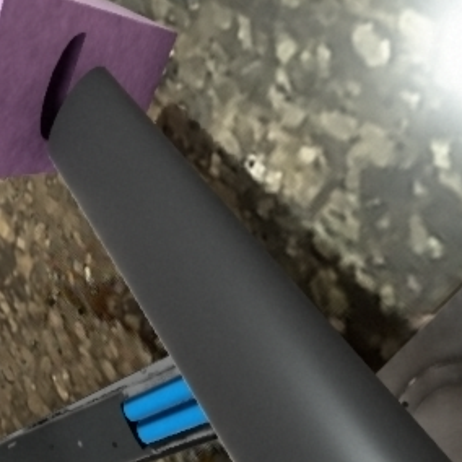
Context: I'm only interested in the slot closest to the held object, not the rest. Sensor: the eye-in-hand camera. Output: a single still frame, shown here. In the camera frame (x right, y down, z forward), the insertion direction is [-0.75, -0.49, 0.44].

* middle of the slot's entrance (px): (57, 89)
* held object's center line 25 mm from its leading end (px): (100, 160)
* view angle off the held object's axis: 41 deg
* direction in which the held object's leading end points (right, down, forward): [-0.48, -0.64, 0.60]
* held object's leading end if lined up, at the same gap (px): (71, 97)
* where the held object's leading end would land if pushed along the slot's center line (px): (55, 106)

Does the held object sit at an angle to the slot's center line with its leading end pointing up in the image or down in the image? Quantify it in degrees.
15 deg up

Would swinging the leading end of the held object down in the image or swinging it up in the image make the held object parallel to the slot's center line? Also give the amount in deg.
15 deg down

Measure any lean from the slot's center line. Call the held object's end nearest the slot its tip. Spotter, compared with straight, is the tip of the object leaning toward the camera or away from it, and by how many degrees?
Away from the camera, 13°

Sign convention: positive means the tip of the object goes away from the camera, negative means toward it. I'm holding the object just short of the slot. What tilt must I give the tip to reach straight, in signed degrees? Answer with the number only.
-13

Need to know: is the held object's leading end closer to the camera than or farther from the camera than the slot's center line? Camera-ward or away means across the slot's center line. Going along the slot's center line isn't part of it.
farther

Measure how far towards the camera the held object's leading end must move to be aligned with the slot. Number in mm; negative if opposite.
3
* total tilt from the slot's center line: 20 deg
